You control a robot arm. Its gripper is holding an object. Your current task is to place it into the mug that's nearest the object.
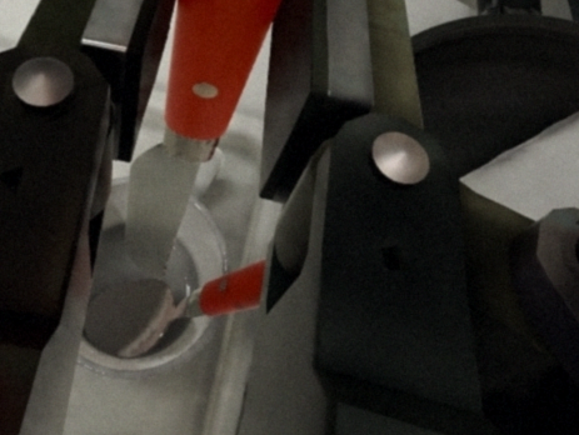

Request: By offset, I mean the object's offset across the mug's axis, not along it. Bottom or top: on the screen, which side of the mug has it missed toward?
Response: bottom

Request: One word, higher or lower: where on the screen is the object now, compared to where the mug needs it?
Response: lower

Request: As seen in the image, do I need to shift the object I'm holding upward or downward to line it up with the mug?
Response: upward

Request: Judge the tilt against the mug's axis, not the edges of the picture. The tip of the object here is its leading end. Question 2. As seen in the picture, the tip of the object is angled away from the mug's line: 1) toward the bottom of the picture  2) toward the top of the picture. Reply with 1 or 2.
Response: 1

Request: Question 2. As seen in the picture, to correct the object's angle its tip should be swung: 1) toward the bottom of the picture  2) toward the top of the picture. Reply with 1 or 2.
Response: 2

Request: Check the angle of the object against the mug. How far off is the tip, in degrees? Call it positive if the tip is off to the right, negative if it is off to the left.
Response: -2°

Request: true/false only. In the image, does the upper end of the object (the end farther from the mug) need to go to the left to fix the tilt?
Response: true

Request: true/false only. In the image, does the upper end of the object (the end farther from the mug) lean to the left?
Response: false

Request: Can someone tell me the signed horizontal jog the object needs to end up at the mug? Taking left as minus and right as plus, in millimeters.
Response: -5.8 mm
